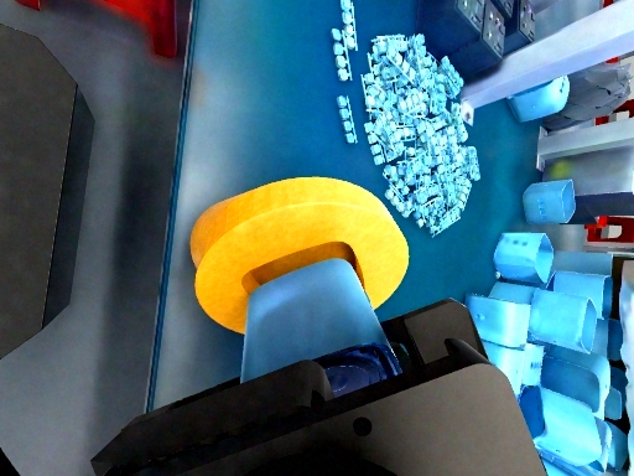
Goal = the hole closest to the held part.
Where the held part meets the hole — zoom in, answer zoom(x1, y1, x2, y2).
zoom(150, 180, 390, 420)
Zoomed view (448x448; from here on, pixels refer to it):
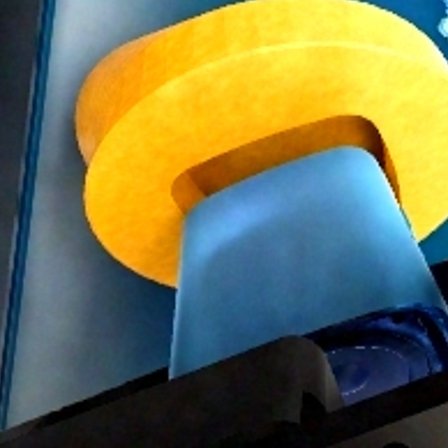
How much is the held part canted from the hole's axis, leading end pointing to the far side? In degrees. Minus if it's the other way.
14
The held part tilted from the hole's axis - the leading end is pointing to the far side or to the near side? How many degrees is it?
14° to the far side
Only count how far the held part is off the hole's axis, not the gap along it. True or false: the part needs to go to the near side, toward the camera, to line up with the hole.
True
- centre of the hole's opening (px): (296, 201)
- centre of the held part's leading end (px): (303, 241)
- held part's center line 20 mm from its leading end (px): (312, 284)
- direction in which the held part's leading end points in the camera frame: [-0.16, -0.49, 0.86]
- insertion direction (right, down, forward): [-0.19, -0.68, 0.71]
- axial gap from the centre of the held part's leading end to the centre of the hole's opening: 11 mm
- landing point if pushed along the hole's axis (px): (298, 216)
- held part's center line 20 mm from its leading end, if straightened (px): (314, 292)
